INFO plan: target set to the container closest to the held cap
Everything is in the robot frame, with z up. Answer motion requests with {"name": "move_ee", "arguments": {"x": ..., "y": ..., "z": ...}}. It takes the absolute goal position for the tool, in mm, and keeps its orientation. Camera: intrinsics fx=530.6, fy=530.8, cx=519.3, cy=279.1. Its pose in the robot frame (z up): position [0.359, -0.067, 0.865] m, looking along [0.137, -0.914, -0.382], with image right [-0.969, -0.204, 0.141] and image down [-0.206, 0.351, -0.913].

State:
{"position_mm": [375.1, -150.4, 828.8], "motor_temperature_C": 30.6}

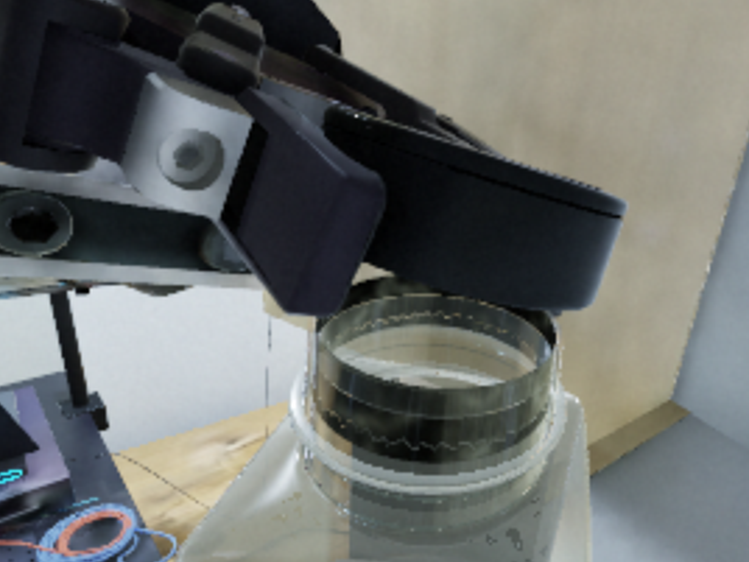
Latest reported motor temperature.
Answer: 30.6 C

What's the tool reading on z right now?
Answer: 828.8 mm

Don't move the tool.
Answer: {"name": "move_ee", "arguments": {"x": 375.1, "y": -150.4, "z": 828.8}}
